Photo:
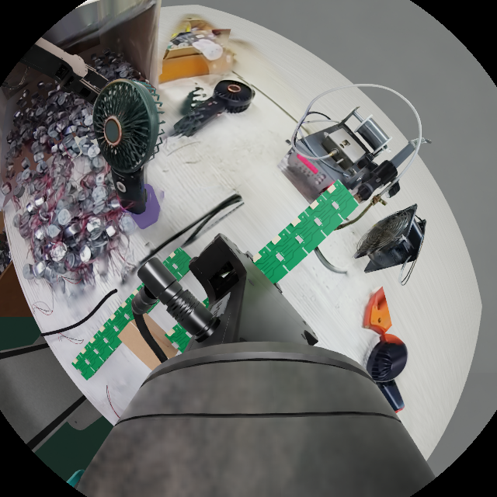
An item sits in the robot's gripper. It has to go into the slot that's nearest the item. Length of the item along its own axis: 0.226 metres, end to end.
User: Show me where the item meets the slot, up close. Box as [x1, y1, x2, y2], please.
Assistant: [120, 300, 220, 400]
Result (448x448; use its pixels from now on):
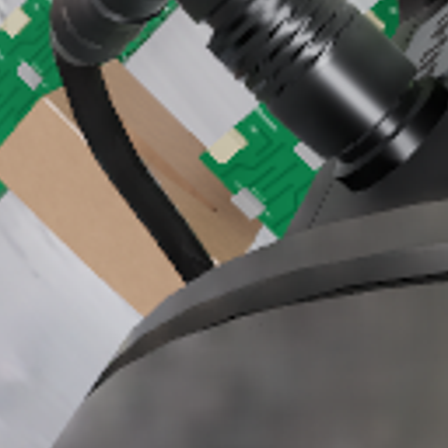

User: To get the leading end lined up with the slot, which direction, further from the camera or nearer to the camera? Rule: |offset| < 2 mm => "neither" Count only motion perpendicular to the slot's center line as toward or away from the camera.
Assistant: Nearer

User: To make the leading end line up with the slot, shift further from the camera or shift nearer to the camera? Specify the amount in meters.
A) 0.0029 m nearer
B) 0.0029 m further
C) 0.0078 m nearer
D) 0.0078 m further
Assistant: C

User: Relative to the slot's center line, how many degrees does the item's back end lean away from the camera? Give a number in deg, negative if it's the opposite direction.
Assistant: -13

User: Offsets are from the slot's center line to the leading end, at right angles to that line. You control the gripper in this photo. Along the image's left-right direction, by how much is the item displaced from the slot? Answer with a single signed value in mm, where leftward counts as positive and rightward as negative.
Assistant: -21.0 mm

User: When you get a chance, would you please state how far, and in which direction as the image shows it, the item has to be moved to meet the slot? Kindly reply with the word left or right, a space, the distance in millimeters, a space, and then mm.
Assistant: left 21.0 mm
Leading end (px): [243, 207]
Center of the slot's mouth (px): [156, 161]
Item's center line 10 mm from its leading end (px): [270, 186]
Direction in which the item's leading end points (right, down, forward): [-0.74, 0.67, 0.08]
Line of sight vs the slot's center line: 62°
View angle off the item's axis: 52°
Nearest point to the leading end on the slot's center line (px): [164, 152]
